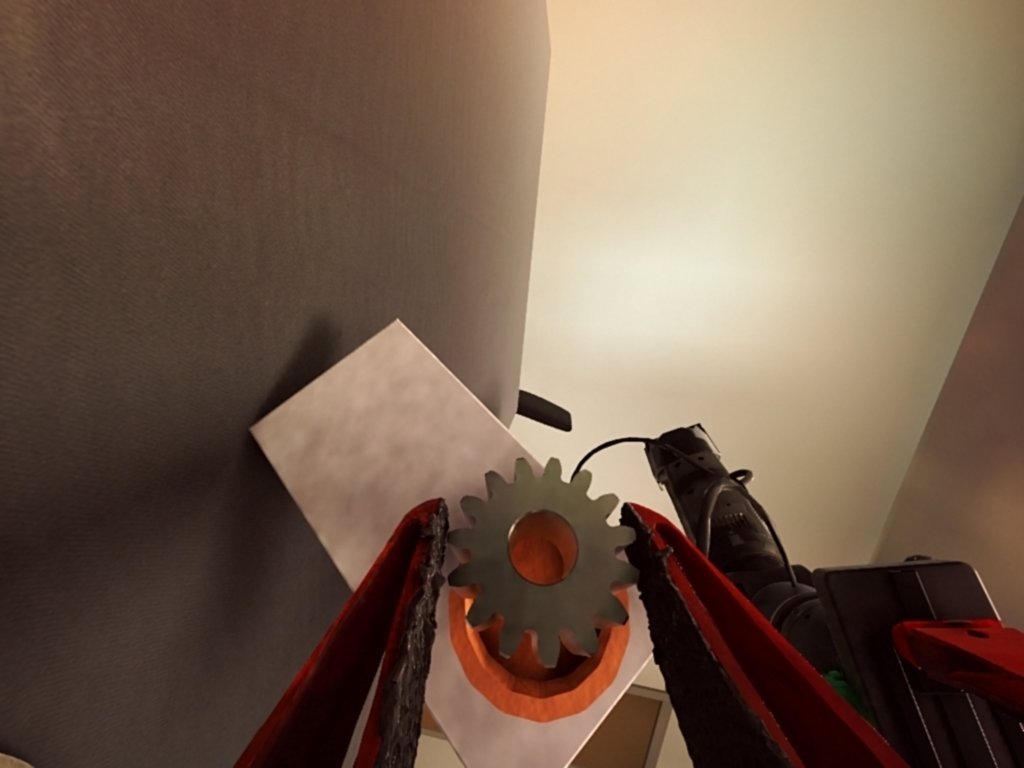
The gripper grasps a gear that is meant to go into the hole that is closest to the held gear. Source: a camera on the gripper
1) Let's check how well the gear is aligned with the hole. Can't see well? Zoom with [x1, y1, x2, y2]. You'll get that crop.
[310, 408, 670, 768]
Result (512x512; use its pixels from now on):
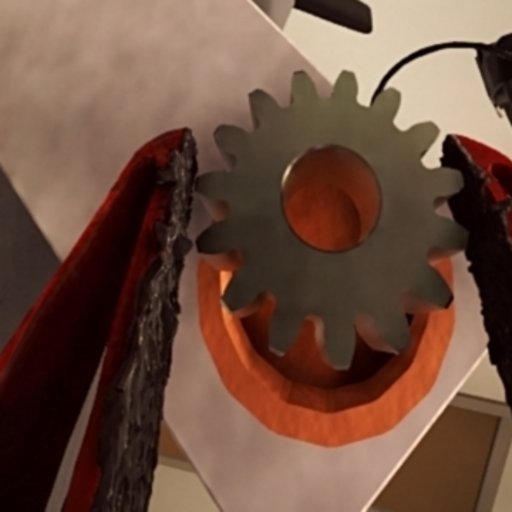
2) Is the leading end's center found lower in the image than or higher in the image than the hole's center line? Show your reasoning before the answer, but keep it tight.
Leading end at [321, 224], hole at [323, 280]
Gap along the axis ≈ 14.8 mm
Pushed straight in, it lands at [322, 222]
Its miss has a component of 57.8 px toward the top of the picture
Scale that way ≈ 5.3 px/mm
Offset = 57.8 / 5.3 = 10.9 mm
=> Higher
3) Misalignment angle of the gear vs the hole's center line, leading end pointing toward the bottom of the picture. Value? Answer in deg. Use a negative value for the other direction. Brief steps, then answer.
Leading end at [321, 224]
20 mm back along its center line: [328, 202]
If it were straight, that would be at [321, 226]
The difference has a component of 23.5 px toward the top of the picture
At about 6.89 px/mm, that's 23.5 / 6.89 = 3.4 mm
Its rear end leans asin(3.4 / 20) = 10° that way, so its leading end points toward the bottom of the picture
=> 10
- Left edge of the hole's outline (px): [220, 279]
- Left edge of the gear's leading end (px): [211, 222]
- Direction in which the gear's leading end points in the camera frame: [0.00, 0.57, 0.82]
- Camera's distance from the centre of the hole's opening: 12.9 cm
